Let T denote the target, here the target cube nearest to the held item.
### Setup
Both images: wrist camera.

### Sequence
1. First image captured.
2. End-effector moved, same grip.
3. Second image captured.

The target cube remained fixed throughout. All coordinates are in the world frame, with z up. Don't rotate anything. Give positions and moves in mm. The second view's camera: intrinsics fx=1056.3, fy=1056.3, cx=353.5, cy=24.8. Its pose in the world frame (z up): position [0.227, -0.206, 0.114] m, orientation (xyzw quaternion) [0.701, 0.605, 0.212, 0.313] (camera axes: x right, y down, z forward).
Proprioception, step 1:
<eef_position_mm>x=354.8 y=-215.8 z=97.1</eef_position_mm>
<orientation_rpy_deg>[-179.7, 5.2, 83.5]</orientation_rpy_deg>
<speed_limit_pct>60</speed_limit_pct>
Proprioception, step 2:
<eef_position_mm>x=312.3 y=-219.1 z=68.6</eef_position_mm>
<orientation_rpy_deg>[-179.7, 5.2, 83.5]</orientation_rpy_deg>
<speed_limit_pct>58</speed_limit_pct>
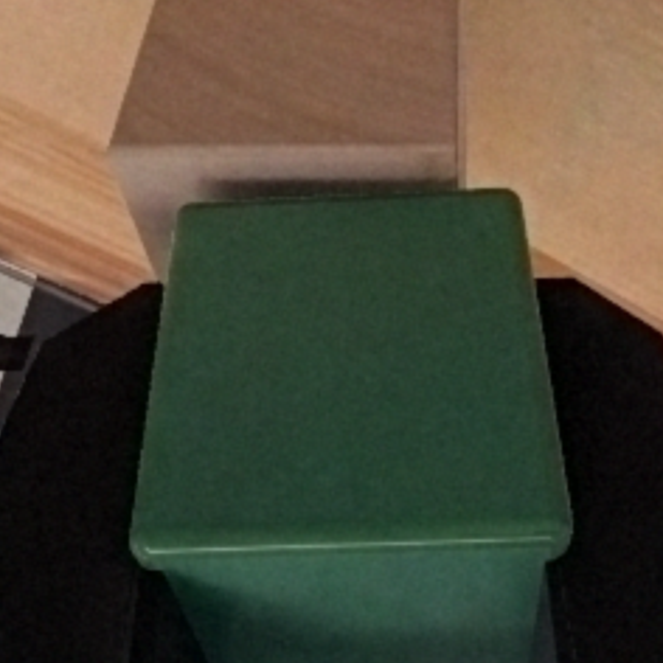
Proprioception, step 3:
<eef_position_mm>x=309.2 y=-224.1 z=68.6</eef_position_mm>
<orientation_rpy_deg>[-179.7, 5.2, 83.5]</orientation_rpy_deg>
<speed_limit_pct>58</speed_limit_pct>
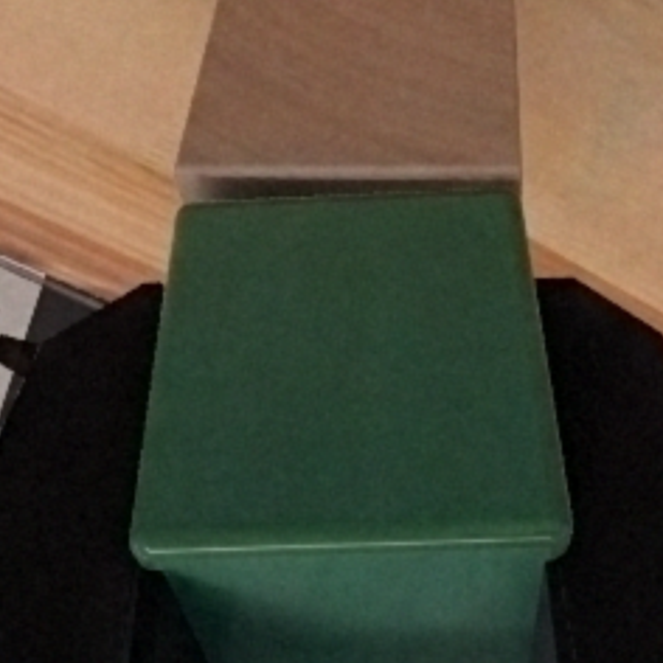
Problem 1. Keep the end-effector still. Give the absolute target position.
x=309.2 y=-224.1 z=68.6
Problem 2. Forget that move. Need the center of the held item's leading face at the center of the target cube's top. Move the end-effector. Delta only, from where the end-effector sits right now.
x=-0.1 y=0.1 z=-1.7
